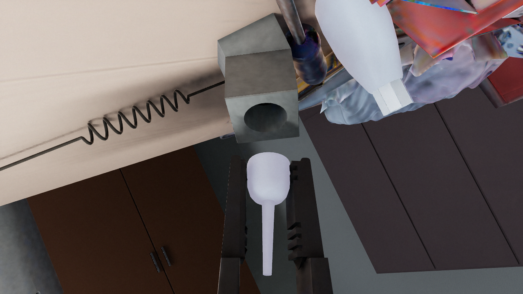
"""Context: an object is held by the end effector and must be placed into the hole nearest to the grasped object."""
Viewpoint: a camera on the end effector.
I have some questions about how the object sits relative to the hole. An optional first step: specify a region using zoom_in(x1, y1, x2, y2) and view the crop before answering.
zoom_in(130, 14, 410, 294)
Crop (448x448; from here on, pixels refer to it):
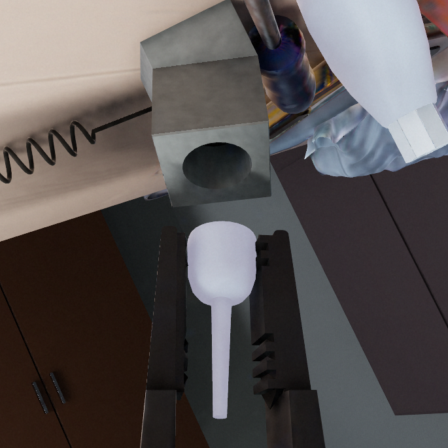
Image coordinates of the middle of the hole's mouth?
(217, 166)
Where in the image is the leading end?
(222, 239)
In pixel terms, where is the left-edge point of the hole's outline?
(182, 169)
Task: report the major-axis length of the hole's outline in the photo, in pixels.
70 px
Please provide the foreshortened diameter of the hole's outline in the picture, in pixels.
46 px
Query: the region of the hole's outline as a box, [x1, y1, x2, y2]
[182, 142, 252, 188]
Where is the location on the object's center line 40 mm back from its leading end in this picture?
(220, 393)
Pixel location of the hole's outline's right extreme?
(252, 164)
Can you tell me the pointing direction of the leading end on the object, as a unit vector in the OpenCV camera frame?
[0.02, -0.82, 0.57]
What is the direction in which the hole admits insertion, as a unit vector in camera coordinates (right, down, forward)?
[-0.05, -0.80, 0.60]
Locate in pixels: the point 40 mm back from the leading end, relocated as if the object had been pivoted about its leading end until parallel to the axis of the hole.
(234, 391)
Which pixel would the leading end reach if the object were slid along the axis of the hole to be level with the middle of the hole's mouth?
(218, 186)
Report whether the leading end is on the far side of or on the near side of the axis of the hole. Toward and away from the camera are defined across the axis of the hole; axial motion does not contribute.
far side
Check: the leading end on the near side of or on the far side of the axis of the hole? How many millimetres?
far side, 8.2 mm
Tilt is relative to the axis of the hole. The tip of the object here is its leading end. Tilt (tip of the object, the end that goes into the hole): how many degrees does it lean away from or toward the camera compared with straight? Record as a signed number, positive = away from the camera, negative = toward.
-2°
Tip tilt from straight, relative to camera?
2° toward the camera.
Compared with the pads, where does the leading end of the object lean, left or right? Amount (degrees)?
right, 3°
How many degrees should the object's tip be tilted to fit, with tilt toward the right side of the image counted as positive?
-4°
